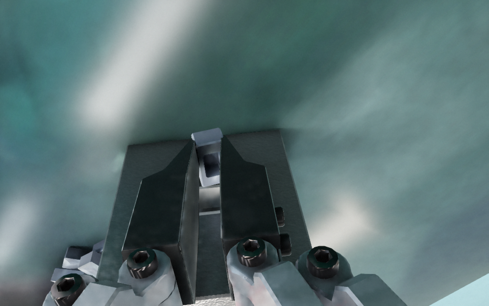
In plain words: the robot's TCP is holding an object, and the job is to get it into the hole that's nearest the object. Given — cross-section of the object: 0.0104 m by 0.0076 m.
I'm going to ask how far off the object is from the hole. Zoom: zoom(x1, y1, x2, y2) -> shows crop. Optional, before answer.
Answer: zoom(150, 110, 270, 230)
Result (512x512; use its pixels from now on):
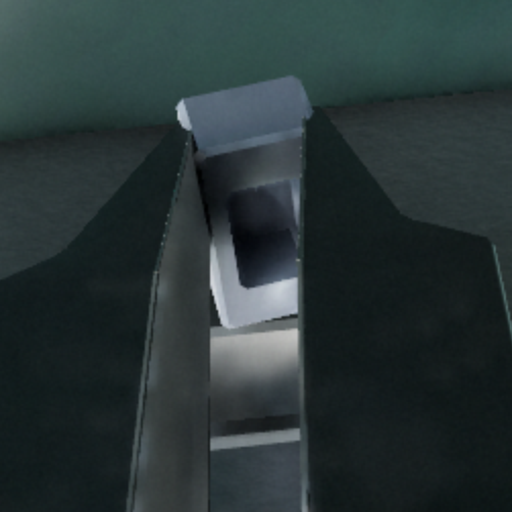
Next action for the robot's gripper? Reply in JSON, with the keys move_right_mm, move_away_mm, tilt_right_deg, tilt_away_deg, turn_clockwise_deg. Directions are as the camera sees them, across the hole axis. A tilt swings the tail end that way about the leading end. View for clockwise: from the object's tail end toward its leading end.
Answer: {"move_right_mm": -2.3, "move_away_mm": -1.6, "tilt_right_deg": 0, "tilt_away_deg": -1, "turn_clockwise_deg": 11}
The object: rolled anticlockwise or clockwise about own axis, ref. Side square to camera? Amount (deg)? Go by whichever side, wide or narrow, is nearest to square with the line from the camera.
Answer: 7° anticlockwise
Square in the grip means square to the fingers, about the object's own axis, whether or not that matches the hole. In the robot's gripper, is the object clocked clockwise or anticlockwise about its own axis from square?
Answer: Anticlockwise
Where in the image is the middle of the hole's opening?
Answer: (262, 380)
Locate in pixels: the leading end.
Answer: (274, 291)
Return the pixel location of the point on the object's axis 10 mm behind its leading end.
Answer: (261, 204)
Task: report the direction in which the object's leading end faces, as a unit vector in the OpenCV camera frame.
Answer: [0.06, 0.77, 0.63]
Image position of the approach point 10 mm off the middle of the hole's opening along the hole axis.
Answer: (249, 302)
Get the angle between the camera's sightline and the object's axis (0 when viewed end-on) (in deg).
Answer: 47
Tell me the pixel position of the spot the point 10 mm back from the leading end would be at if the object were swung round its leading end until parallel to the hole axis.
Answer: (260, 206)
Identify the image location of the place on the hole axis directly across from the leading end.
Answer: (250, 308)
